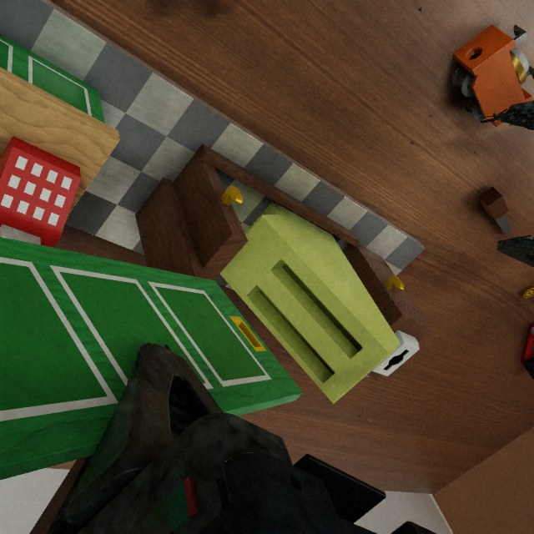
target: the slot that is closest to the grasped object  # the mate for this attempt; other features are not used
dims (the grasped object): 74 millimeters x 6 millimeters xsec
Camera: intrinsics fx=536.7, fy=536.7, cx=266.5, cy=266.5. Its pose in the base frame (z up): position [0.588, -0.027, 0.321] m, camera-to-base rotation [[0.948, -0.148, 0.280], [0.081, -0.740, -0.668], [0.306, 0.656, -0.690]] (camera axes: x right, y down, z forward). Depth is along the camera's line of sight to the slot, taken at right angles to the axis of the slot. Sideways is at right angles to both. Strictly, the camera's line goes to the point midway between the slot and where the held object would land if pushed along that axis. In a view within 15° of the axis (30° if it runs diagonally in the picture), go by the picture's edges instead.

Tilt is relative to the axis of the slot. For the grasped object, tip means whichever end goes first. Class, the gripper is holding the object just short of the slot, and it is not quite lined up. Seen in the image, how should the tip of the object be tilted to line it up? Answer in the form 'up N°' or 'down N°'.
up 12°

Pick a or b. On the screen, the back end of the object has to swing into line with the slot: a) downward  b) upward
a

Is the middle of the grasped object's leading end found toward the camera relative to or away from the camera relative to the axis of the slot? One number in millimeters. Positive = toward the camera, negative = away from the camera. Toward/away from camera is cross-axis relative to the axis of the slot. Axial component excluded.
2.3

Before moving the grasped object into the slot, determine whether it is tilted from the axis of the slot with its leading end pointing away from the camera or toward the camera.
Away

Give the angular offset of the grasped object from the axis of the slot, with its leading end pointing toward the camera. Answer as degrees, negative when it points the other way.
-6

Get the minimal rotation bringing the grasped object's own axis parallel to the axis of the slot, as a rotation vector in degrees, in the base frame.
[10, 4, 8]

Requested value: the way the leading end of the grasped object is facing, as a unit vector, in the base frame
[0.63, -0.66, -0.41]

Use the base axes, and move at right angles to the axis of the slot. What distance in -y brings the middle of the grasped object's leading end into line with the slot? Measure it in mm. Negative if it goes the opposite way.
1.9

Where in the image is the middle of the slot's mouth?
(315, 307)

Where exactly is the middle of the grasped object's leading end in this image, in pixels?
(252, 337)

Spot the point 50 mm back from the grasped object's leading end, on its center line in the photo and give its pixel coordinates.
(200, 336)

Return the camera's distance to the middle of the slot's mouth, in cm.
35.9 cm

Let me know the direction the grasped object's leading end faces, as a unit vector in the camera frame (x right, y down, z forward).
[0.41, 0.13, 0.90]

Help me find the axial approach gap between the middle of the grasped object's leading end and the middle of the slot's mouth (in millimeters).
96.9 mm

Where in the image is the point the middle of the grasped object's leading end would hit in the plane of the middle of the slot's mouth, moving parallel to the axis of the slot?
(317, 305)

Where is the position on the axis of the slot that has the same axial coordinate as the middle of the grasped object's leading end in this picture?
(249, 340)
